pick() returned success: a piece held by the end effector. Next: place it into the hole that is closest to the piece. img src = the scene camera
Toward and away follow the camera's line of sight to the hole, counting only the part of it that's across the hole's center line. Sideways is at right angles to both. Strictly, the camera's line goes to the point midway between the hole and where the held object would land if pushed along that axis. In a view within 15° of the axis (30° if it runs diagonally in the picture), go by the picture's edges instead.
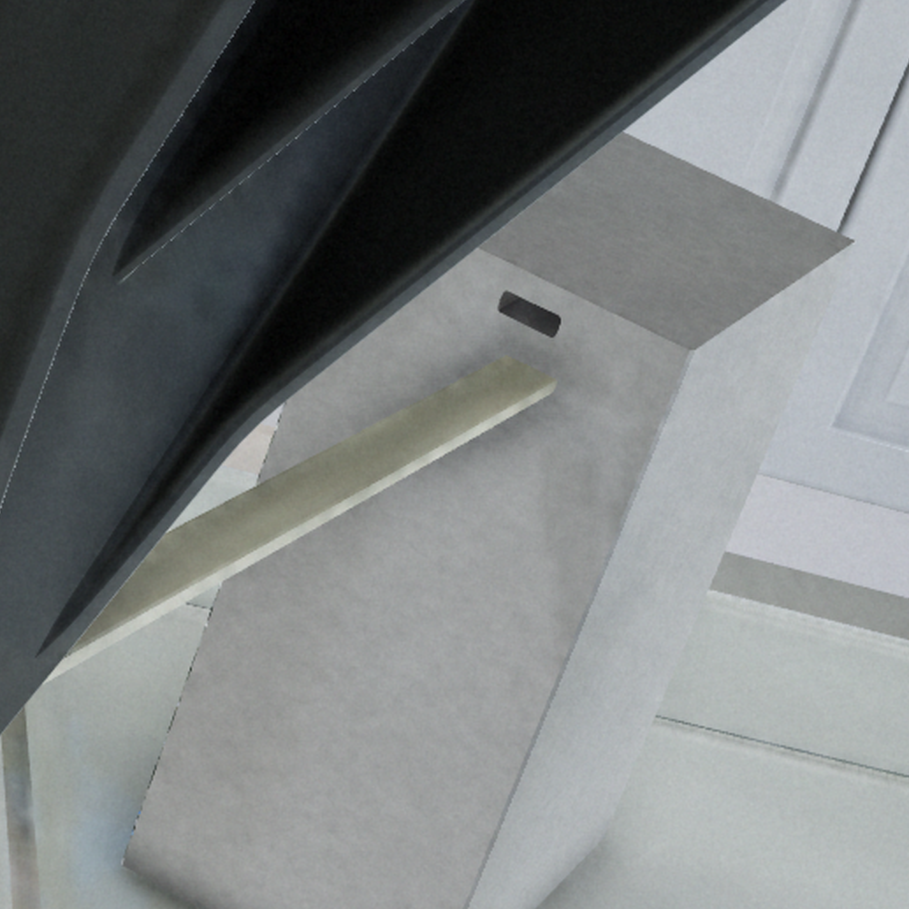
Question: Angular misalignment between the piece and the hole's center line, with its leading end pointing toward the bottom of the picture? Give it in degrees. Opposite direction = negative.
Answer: 1
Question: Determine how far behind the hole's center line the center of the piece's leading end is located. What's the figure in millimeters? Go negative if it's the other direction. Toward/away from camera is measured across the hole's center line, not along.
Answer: -0.5
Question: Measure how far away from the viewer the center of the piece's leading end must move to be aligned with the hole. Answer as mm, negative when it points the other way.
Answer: 0.5
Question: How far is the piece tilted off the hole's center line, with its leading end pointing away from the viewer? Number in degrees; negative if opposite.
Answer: 1
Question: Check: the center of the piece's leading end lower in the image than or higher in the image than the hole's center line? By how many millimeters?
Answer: Lower, 4.2 mm
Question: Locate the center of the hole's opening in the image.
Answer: (529,314)
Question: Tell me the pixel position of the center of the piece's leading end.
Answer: (528,374)
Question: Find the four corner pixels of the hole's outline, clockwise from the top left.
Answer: (504,289), (562,317), (554,339), (496,310)
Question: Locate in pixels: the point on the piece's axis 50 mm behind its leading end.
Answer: (260,522)
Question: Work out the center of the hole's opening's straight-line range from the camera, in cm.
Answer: 26.5 cm
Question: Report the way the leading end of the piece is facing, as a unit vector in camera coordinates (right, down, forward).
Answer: [0.37, -0.23, 0.90]
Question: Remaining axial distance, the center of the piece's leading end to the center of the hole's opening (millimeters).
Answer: 7.1 mm
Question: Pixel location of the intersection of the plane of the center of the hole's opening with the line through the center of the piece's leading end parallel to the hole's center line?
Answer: (559,355)
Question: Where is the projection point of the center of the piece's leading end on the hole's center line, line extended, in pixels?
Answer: (497,331)
